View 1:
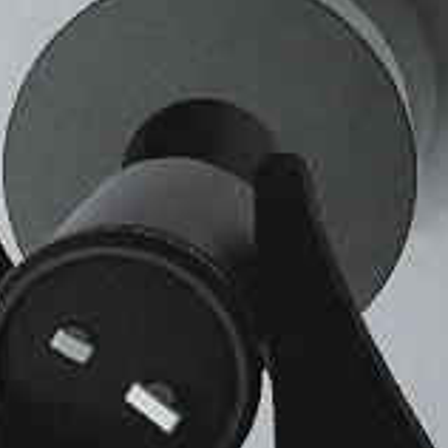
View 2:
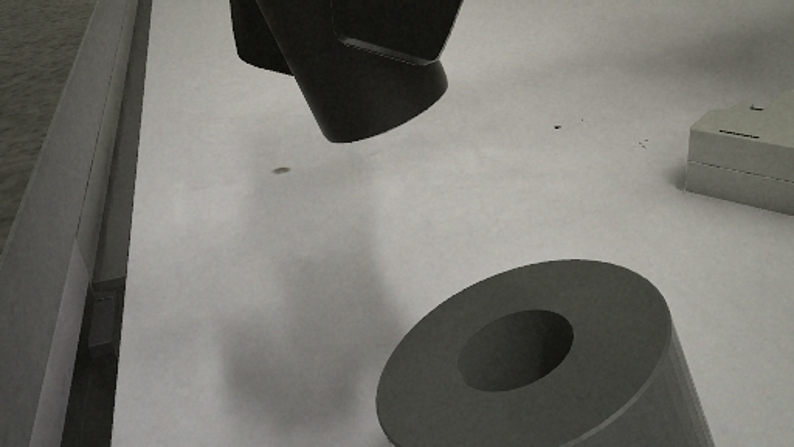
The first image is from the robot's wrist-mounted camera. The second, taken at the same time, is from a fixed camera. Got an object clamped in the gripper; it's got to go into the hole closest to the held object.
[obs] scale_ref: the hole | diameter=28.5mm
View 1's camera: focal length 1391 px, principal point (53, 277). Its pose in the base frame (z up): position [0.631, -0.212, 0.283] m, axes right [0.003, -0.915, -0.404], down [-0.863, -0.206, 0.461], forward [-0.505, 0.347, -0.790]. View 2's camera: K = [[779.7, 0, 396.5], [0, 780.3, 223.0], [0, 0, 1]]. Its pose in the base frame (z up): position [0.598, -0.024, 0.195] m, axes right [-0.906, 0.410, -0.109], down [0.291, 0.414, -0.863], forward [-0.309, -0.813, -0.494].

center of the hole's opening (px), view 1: (202, 181)
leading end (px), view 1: (177, 262)
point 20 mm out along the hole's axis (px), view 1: (187, 206)
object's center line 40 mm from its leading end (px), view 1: (121, 362)
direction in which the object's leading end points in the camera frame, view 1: [0.23, -0.26, 0.94]
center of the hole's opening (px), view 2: (514, 348)
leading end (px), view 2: (387, 112)
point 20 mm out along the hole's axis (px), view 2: (483, 280)
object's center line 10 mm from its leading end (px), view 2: (367, 68)
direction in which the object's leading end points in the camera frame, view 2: [0.40, 0.82, 0.41]
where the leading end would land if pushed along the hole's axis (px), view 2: (496, 347)
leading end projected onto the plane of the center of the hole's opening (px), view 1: (227, 169)

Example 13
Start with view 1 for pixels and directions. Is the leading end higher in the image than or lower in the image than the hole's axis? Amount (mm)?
higher, 2.3 mm

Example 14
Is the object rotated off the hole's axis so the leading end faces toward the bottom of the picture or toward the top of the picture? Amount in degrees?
0 degrees

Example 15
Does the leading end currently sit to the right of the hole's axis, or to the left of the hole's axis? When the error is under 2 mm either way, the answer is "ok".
right

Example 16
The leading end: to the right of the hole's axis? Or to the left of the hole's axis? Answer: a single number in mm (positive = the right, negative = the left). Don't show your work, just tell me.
4.2

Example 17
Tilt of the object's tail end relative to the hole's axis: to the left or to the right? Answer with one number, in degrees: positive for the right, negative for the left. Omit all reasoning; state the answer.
0

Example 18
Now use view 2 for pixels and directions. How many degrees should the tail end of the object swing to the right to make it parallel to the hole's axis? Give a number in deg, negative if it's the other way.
0
